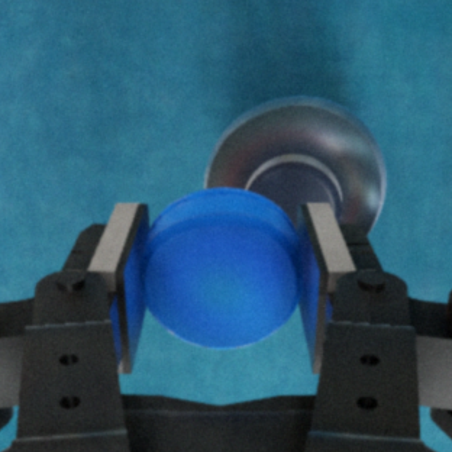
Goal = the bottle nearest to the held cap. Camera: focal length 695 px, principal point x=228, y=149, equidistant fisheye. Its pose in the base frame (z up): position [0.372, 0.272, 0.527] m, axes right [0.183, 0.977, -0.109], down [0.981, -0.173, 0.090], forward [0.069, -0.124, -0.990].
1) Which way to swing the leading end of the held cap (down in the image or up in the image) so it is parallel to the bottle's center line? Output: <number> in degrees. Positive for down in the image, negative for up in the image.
13

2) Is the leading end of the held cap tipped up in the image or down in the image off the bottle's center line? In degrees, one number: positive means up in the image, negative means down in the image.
13

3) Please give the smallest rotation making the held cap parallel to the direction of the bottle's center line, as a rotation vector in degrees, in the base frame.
[4, -14, 0]
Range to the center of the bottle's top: 19.1 cm
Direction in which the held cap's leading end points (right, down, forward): [-0.01, -0.31, 0.95]

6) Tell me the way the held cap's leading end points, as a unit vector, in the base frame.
[-0.24, -0.07, -0.97]

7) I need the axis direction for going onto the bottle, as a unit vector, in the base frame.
[0.00, 0.00, -1.00]

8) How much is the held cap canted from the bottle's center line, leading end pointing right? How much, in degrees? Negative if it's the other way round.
-7

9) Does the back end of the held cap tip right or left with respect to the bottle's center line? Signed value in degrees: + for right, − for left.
7
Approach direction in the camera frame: [0.11, -0.09, 0.99]
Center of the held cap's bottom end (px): x=222, y=254

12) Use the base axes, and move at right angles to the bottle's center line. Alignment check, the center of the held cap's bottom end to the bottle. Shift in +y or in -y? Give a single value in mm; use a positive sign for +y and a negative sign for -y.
15

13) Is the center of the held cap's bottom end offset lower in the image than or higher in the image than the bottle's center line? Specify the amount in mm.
Lower, 3 mm

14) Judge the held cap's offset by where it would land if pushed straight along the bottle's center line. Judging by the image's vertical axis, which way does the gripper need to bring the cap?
Up
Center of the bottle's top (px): x=291, y=211
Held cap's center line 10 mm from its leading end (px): x=222, y=276
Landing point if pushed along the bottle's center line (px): x=239, y=221
